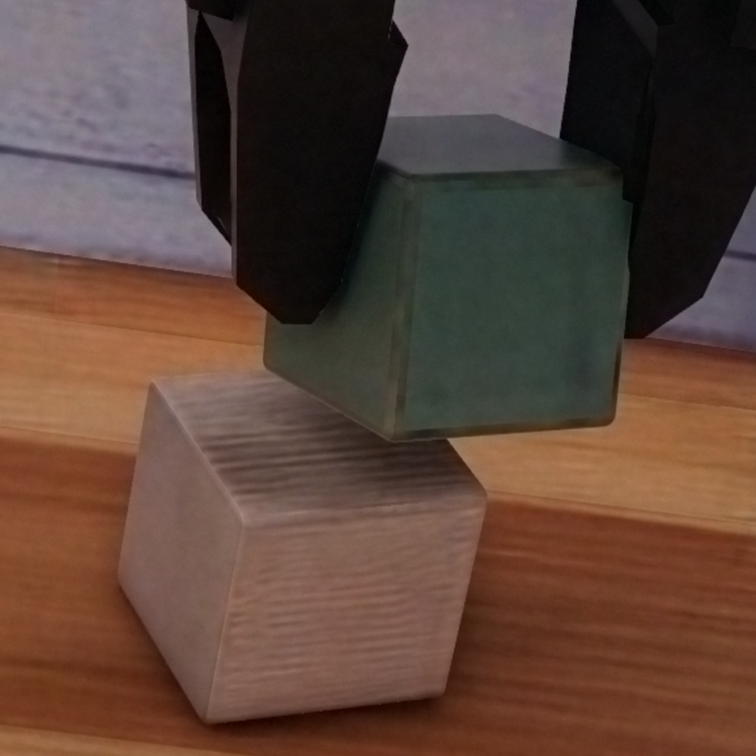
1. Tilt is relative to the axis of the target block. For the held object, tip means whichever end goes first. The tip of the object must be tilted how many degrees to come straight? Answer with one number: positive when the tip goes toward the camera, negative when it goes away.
-15.1°
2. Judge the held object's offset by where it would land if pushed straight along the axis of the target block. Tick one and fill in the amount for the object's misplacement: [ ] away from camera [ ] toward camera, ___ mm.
Toward camera, 3.7 mm
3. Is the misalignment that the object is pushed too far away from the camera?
No
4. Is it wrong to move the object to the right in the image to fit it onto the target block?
Yes
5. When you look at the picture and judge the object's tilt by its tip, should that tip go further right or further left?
The tip should go further left.
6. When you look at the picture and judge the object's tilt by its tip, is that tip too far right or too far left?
The tip is too far right.
